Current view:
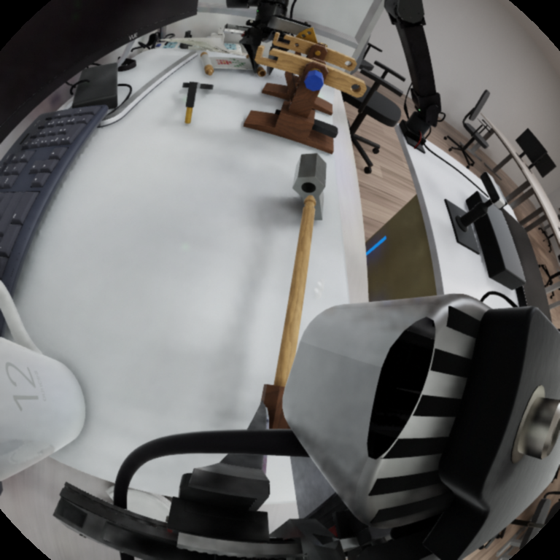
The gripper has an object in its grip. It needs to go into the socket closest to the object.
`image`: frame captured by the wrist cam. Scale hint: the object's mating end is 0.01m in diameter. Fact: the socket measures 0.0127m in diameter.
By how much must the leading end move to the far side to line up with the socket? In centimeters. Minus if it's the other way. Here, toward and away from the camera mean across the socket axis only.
-0.2

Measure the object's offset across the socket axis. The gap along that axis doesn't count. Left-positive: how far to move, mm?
3 mm

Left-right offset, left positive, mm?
-3 mm

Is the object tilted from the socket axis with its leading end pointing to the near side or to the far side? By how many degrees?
far side, 1°

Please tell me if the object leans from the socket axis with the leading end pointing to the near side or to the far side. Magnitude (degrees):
far side, 1°
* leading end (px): (310, 197)
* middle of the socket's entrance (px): (308, 187)
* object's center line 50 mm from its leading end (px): (304, 244)
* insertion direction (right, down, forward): [0.15, -0.90, 0.42]
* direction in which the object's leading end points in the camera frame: [0.17, -0.88, 0.44]
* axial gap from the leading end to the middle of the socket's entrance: 0.9 cm
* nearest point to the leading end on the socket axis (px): (307, 195)
